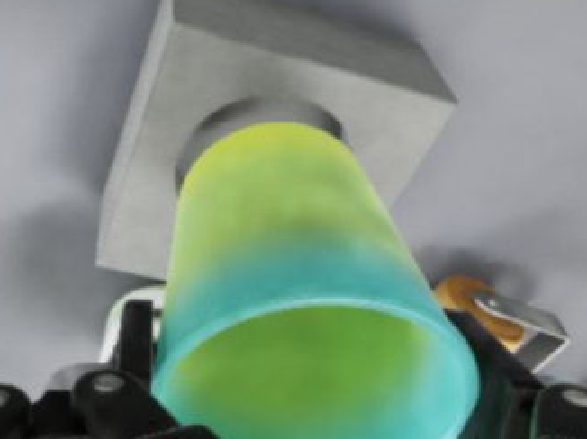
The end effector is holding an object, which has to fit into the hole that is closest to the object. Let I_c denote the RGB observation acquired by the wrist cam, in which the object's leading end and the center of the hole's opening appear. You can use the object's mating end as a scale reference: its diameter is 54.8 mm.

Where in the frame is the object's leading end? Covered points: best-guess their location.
[270, 201]
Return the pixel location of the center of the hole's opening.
[263, 176]
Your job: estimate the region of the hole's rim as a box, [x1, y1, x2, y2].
[174, 94, 353, 245]
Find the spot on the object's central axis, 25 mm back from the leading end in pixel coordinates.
[280, 257]
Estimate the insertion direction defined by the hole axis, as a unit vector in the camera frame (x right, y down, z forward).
[0.00, -0.68, 0.73]
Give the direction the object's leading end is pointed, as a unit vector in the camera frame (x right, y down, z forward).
[0.03, -0.68, 0.73]
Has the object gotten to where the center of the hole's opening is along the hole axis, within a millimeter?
No
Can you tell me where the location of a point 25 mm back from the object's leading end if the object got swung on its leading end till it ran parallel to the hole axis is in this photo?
[282, 258]
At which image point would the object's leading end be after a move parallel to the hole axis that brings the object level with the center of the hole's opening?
[261, 155]
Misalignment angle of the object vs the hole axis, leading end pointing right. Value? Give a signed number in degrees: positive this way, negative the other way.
1
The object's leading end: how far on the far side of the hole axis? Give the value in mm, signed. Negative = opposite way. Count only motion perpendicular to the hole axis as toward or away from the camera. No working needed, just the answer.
-7.7
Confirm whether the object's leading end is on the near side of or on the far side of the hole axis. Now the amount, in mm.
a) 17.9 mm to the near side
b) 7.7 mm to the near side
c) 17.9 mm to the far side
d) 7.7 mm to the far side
b
